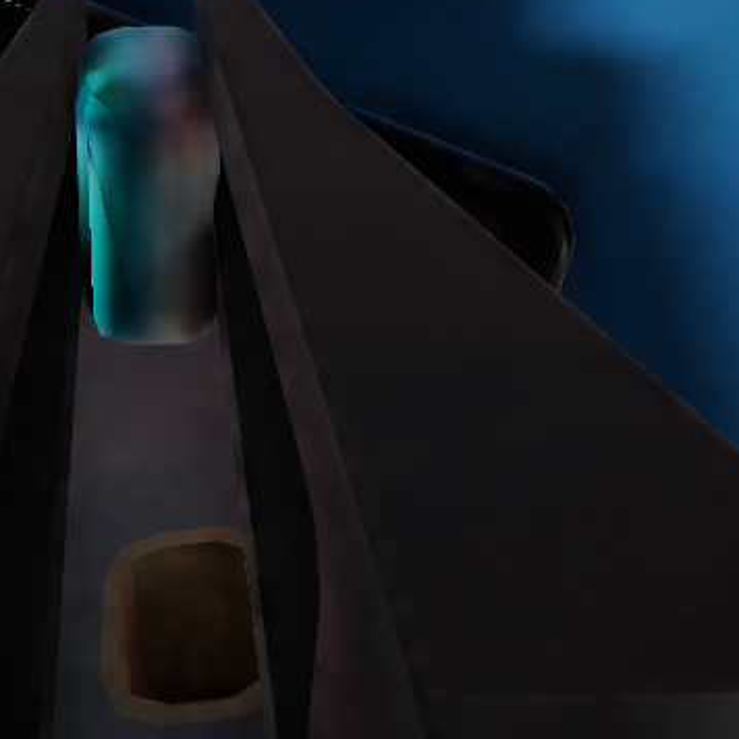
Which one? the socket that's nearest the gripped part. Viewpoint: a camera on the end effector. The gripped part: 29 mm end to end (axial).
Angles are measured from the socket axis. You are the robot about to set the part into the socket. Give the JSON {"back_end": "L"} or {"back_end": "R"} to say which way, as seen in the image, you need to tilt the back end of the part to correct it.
{"back_end": "L"}
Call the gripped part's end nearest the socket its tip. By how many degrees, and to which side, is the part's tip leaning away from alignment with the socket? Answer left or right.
5 degrees, left
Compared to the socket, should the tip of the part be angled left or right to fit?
Right.
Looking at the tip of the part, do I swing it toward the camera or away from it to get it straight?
Toward
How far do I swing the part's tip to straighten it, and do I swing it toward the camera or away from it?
7°, toward the camera
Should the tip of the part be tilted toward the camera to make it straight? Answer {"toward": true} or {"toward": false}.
{"toward": true}
